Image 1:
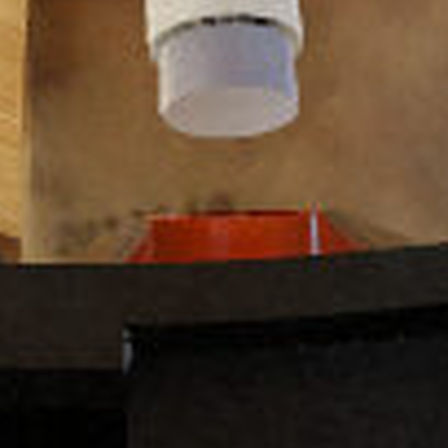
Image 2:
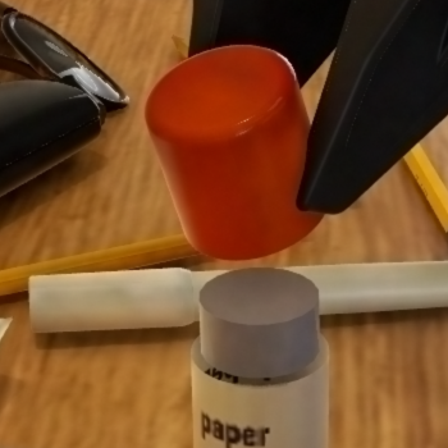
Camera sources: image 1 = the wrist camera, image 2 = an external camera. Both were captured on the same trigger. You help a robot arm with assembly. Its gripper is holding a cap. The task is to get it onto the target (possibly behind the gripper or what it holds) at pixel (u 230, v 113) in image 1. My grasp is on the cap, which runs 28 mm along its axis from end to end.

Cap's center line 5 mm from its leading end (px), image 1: (236, 245)
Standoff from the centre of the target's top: 17.1 mm

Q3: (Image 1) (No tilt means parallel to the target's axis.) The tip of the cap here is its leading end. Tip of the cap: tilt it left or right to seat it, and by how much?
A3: Left by 1.5°

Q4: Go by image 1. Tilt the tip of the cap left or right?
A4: Left
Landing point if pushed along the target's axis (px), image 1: (229, 113)
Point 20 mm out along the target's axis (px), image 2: (256, 195)

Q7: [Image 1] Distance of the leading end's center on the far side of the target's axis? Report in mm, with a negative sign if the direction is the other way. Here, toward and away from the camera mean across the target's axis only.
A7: 0.0

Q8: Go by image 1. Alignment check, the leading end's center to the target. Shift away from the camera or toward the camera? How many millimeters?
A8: 0.0 mm
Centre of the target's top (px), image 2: (258, 295)
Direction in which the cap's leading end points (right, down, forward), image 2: [0.28, 0.75, 0.60]
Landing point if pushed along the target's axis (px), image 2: (258, 294)
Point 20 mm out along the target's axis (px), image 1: (236, 231)

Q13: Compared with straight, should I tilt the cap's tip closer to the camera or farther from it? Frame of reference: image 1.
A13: Farther from the camera.

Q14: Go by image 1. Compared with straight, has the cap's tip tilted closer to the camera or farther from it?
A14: Closer to the camera.
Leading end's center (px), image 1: (235, 214)
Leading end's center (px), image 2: (256, 209)

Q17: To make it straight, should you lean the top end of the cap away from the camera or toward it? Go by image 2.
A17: away

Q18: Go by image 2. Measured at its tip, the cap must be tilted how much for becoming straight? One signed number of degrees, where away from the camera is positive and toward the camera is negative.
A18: -13.3°
